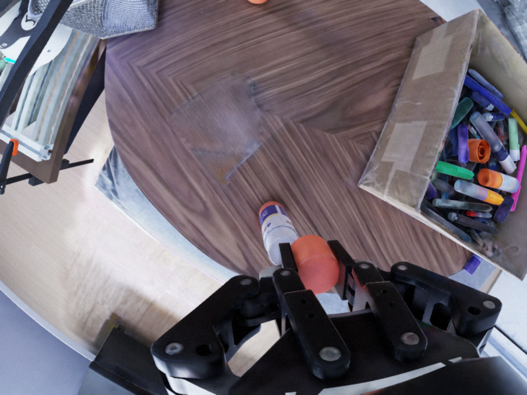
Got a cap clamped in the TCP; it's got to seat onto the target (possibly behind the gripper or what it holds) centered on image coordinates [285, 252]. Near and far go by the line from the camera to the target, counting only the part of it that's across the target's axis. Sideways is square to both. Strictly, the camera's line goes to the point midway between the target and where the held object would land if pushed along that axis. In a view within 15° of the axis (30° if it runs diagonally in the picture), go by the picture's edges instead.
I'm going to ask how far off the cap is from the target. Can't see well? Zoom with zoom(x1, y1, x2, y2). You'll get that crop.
zoom(250, 180, 360, 290)
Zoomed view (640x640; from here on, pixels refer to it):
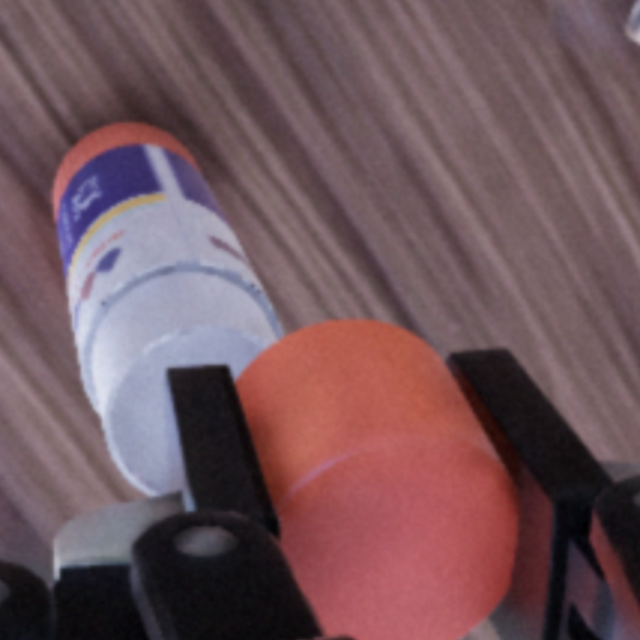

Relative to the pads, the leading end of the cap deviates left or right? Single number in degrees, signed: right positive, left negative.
-1

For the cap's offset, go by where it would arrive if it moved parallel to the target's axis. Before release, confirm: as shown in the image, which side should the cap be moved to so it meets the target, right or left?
Left

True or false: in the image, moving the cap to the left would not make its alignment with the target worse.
True

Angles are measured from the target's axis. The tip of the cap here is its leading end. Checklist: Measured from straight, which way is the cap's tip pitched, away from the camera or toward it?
The tip is pitched 4° toward the camera.

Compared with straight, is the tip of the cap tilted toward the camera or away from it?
The tip is tilted 4° toward the camera.

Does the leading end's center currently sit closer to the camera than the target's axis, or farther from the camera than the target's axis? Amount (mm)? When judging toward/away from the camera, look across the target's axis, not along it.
0.9 mm closer
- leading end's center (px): (339, 430)
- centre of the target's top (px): (204, 418)
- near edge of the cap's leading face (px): (297, 329)
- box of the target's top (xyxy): [104, 325, 302, 507]
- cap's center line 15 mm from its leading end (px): (369, 503)
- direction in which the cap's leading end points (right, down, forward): [-0.06, -0.29, 0.95]

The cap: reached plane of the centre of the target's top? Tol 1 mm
no
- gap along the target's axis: 18.5 mm
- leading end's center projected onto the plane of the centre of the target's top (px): (305, 366)
